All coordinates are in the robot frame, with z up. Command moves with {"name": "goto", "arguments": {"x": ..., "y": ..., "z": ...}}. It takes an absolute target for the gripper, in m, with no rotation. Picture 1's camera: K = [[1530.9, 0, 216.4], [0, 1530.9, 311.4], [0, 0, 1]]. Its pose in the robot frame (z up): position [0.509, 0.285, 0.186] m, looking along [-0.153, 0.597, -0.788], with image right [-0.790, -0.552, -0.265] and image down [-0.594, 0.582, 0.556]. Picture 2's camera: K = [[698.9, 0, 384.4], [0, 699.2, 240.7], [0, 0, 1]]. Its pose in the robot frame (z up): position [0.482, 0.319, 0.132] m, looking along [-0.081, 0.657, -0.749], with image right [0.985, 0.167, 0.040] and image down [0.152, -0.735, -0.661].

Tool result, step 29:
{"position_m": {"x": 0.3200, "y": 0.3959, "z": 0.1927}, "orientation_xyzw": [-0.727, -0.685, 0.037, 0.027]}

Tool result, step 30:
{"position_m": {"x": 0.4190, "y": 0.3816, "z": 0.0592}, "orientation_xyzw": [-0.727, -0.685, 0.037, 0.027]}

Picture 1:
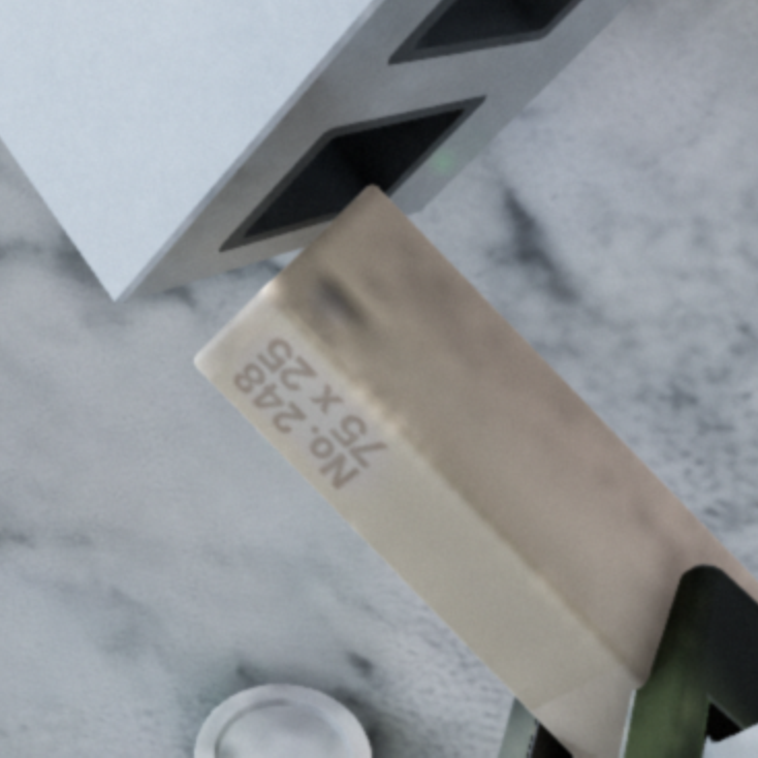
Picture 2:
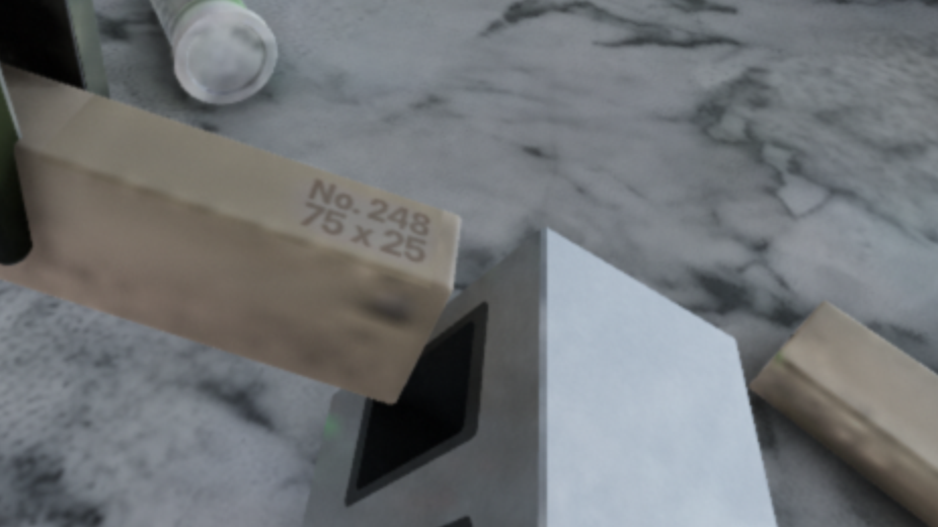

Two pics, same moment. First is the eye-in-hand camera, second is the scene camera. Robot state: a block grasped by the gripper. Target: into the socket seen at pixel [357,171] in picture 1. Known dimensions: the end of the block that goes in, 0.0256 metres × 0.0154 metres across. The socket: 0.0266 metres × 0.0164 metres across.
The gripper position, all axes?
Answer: {"x": 0.4190, "y": 0.3816, "z": 0.0592}
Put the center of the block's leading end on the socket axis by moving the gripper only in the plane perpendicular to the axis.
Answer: {"name": "goto", "arguments": {"x": 0.4155, "y": 0.3712, "z": 0.0529}}
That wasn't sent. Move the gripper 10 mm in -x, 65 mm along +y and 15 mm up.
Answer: {"name": "goto", "arguments": {"x": 0.4090, "y": 0.4466, "z": 0.0742}}
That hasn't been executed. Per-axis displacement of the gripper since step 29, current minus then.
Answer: {"x": 0.0990, "y": -0.0143, "z": -0.1335}
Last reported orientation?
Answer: [-0.727, -0.685, 0.037, 0.027]
